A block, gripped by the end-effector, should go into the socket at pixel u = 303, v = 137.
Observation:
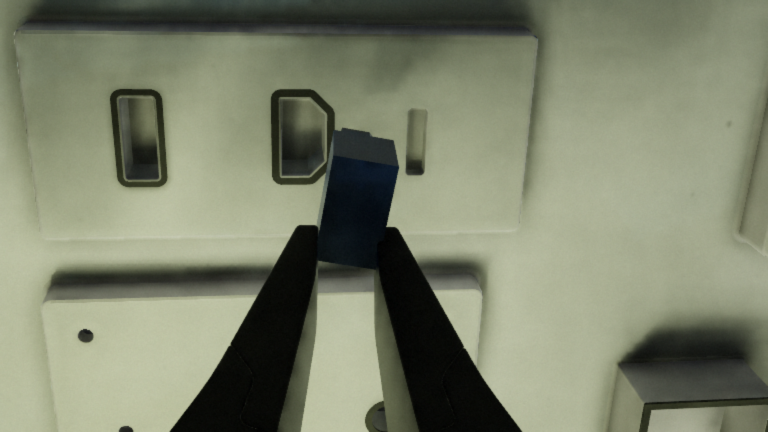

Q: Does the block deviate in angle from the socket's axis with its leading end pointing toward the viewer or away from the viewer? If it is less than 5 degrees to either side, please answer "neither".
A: neither
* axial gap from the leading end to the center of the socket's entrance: 20.7 mm
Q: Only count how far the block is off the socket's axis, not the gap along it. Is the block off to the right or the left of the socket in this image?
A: The right
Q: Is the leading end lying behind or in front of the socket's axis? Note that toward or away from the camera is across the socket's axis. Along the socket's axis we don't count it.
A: behind
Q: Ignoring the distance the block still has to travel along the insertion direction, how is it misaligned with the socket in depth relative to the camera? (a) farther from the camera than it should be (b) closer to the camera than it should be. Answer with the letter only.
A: a
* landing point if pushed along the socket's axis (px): [345, 138]
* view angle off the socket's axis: 17 degrees
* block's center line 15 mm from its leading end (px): [354, 192]
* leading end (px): [353, 167]
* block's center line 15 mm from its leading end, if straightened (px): [360, 192]
